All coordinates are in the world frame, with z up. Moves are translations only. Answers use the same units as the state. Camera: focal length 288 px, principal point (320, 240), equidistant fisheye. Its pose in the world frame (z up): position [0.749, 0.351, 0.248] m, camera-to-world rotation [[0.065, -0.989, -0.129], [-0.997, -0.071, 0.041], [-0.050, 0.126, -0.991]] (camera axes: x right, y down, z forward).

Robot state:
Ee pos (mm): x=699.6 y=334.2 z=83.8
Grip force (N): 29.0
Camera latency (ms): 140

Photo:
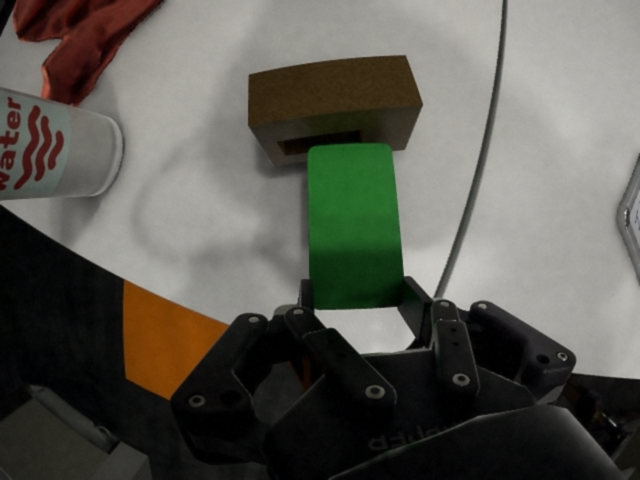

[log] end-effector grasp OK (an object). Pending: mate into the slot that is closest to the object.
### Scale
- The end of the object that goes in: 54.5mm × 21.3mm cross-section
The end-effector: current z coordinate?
83.8 mm

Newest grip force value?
29.0 N

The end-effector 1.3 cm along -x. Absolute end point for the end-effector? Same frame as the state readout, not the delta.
x=686.6 y=334.2 z=83.8
